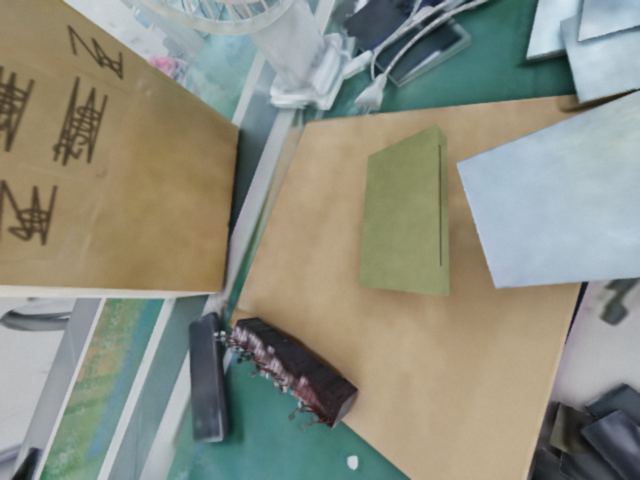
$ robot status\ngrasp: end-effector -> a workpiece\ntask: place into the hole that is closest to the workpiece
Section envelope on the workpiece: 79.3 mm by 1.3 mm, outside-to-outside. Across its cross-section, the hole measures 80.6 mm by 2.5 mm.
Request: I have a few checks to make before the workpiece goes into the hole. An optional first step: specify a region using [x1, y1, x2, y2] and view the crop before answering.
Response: [360, 110, 640, 390]
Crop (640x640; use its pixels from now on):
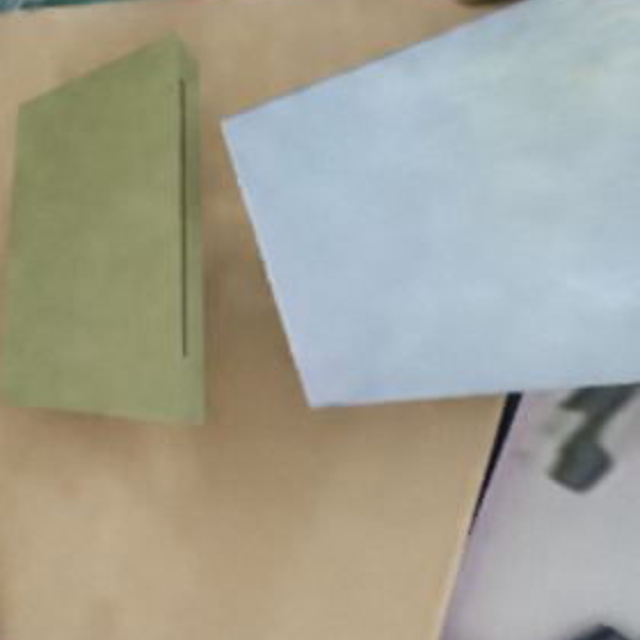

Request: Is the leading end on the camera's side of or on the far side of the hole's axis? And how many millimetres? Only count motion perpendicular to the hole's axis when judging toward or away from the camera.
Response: 2.3 mm to the far side

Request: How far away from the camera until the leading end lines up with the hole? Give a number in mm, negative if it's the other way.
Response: -2.3

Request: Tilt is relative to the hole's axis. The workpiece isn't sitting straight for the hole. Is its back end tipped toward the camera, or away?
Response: Away

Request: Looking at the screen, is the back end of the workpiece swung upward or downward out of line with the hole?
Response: upward

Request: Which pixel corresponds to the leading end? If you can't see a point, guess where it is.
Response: (259, 249)

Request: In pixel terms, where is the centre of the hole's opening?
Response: (183, 210)

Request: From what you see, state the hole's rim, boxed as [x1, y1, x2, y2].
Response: [181, 79, 186, 357]

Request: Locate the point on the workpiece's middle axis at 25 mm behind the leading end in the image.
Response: (394, 216)

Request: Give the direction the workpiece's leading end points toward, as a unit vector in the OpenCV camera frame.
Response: [-0.78, 0.24, 0.58]

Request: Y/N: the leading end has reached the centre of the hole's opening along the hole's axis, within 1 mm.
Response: No

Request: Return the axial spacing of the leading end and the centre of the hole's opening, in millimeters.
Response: 15.3

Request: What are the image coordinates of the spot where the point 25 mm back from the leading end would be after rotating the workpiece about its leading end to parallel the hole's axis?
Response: (400, 231)

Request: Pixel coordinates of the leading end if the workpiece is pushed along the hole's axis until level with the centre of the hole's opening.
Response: (193, 258)
